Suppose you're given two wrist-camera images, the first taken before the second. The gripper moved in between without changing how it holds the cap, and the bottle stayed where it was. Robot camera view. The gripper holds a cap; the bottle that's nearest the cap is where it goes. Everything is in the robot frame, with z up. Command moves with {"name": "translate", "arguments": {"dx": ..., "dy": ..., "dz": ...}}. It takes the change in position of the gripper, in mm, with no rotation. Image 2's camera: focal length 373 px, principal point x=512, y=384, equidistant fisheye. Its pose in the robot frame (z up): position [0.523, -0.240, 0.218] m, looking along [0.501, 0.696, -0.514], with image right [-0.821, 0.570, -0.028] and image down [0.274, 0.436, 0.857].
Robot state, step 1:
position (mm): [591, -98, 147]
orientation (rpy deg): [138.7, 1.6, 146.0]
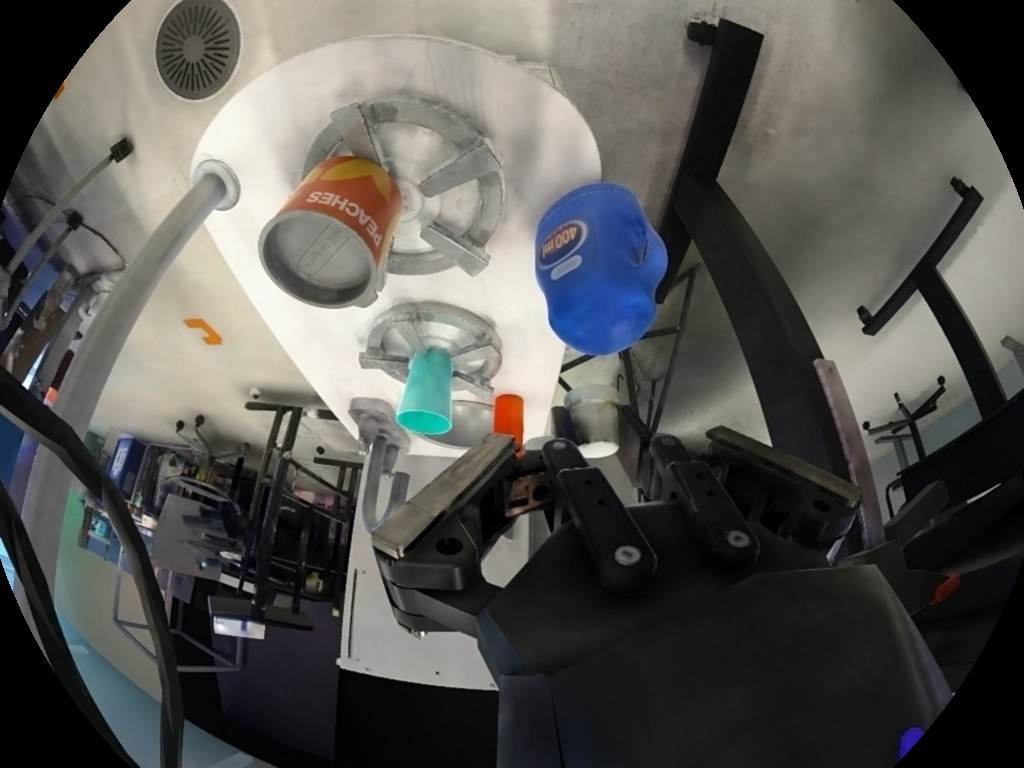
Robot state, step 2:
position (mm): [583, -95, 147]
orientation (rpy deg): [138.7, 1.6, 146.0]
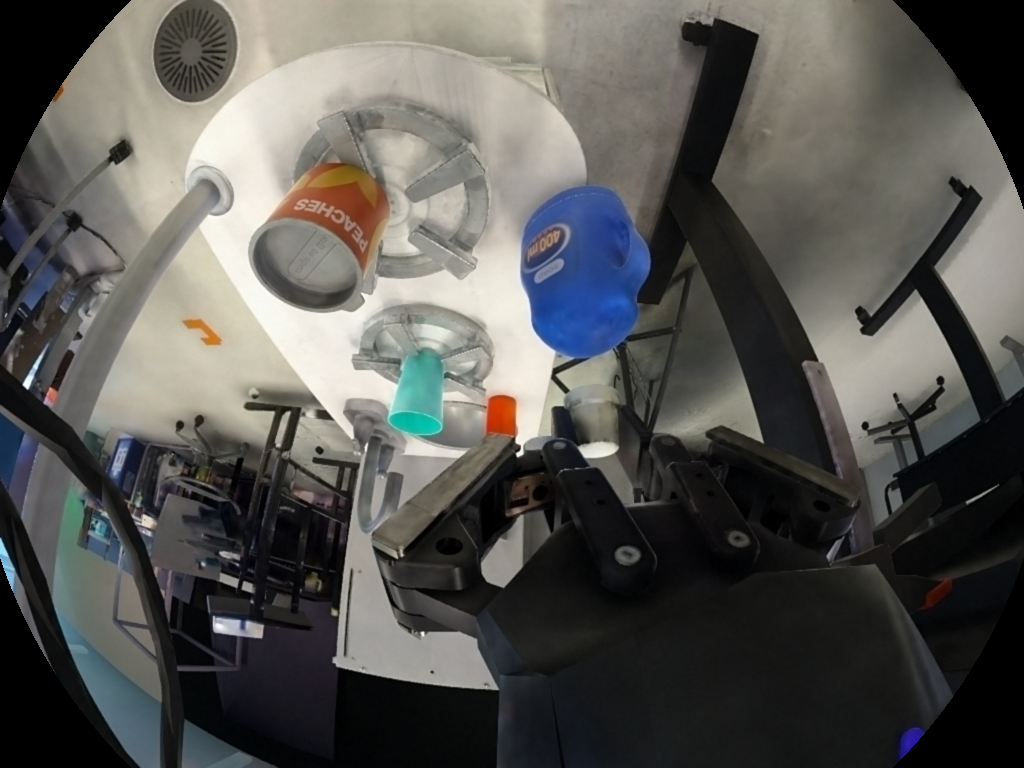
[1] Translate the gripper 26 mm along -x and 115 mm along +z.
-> {"name": "translate", "arguments": {"dx": -26, "dy": 0, "dz": 115}}
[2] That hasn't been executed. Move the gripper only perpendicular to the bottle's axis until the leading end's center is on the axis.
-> {"name": "translate", "arguments": {"dx": -5, "dy": -4, "dz": 0}}
